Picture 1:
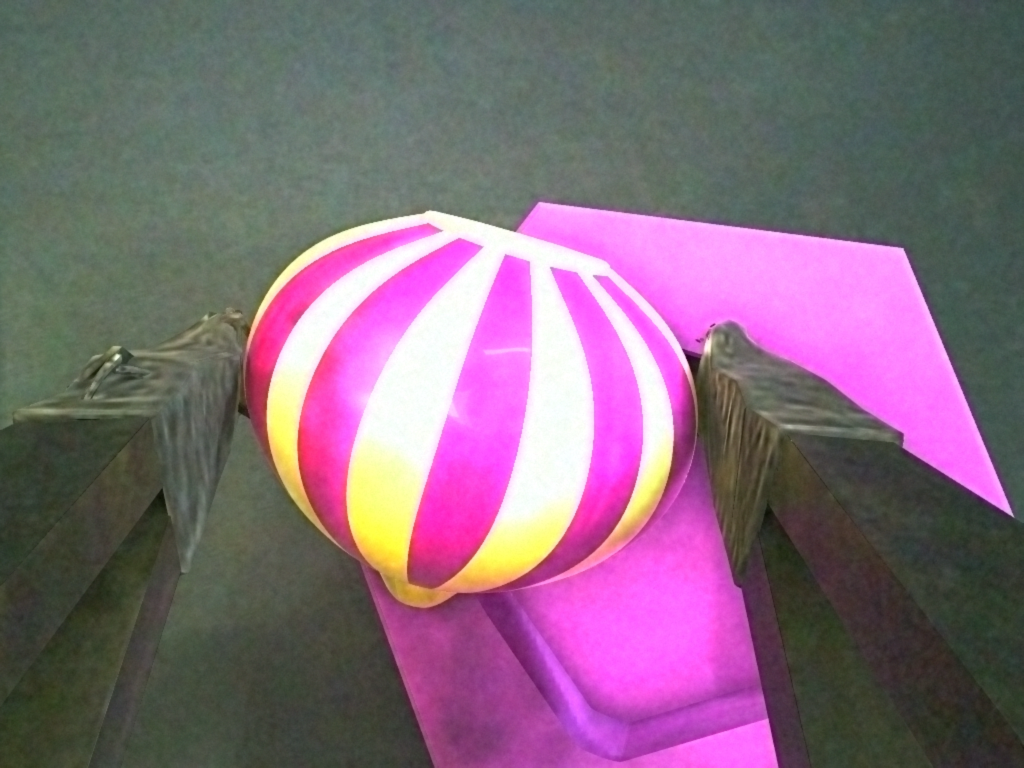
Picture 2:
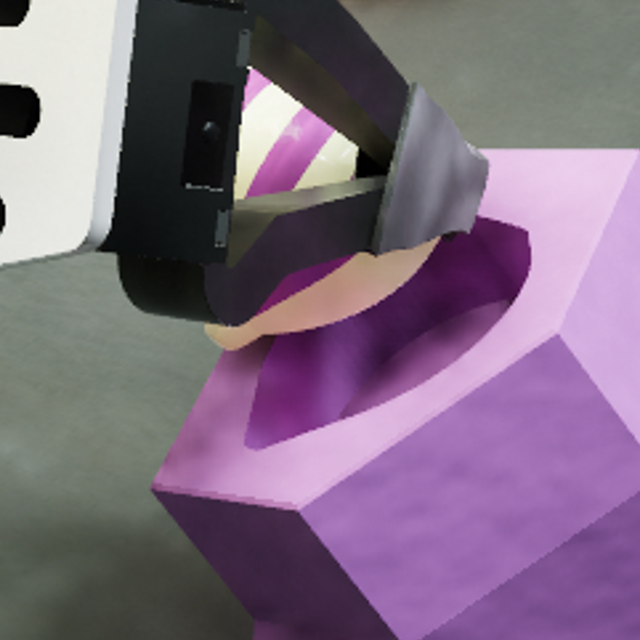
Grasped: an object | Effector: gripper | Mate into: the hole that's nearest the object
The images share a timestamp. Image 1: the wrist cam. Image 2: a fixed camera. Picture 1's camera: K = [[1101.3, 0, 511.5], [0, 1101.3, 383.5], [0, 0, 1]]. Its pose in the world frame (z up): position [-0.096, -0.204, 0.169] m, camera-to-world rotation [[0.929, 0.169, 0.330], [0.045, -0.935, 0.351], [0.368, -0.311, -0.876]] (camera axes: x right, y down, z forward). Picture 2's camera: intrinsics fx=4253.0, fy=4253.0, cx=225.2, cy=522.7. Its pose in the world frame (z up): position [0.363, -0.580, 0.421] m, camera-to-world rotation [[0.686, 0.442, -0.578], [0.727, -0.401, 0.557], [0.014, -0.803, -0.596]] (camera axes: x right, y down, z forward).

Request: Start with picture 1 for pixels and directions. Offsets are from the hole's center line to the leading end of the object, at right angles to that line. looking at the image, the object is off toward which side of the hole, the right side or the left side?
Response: the left side
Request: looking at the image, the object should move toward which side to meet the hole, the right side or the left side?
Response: the right side
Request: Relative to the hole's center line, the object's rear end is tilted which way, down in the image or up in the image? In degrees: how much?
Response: down, 17°
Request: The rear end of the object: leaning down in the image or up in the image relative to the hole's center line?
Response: down
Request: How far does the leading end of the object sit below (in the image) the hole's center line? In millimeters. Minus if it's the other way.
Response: -18
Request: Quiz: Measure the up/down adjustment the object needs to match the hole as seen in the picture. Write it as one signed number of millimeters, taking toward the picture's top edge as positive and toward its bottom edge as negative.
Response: -18 mm
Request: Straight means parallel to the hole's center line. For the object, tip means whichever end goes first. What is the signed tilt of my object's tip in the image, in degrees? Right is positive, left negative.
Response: -12°
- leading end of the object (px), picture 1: [471, 396]
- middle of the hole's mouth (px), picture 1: [667, 534]
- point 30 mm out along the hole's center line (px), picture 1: [655, 569]
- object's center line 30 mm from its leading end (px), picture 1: [470, 480]
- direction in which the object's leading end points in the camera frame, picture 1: [-0.03, -0.27, 0.96]
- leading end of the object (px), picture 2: [328, 214]
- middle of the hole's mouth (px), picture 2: [389, 318]
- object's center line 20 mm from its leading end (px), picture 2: [258, 148]
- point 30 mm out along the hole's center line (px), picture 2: [282, 177]
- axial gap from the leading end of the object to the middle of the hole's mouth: 9 mm
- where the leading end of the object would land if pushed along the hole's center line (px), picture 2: [360, 255]
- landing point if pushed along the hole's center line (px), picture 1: [485, 396]
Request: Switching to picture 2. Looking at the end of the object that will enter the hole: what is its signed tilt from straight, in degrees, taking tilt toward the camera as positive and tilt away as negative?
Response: -19°
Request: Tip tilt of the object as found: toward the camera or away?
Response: As found, the tip is tilted 19° away from the camera.
